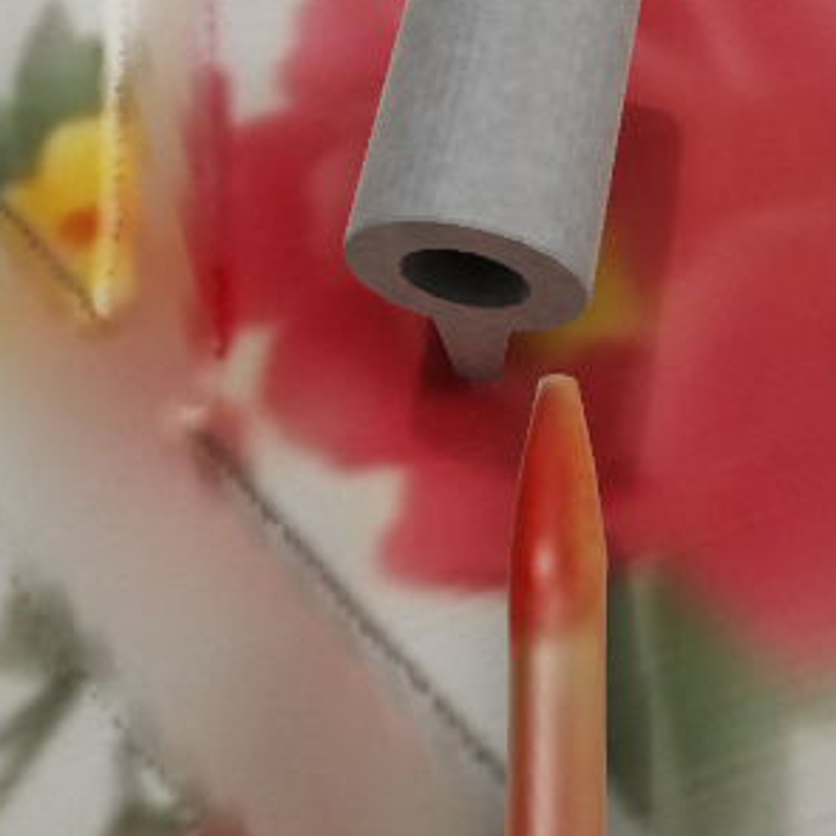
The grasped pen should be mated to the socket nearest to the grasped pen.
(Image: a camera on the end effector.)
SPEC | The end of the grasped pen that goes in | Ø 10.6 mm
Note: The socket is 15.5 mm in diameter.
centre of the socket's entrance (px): (464, 279)
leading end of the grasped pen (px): (558, 381)
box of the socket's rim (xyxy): [399, 248, 529, 307]
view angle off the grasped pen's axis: 69 degrees

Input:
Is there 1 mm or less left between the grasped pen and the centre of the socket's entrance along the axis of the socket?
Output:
no
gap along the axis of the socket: 8.8 mm
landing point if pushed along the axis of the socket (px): (570, 310)
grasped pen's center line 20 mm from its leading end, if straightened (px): (527, 558)

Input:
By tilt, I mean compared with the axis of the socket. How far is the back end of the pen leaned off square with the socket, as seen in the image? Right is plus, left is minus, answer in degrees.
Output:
9°

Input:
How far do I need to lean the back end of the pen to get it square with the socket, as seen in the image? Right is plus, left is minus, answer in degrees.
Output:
-9°

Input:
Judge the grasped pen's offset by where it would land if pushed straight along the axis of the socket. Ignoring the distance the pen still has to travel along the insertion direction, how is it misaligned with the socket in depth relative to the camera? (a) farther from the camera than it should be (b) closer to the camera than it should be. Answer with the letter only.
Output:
a

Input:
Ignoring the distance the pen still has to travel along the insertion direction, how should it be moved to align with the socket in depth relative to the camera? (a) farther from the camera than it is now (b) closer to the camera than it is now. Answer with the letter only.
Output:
b

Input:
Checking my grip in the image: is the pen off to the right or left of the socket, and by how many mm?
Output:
Right, 12.9 mm

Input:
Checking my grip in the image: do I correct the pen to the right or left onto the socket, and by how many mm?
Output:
Left, 12.9 mm

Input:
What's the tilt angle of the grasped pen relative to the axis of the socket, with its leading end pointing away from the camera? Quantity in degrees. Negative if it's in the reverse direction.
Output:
2

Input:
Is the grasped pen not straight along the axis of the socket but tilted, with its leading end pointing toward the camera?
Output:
no
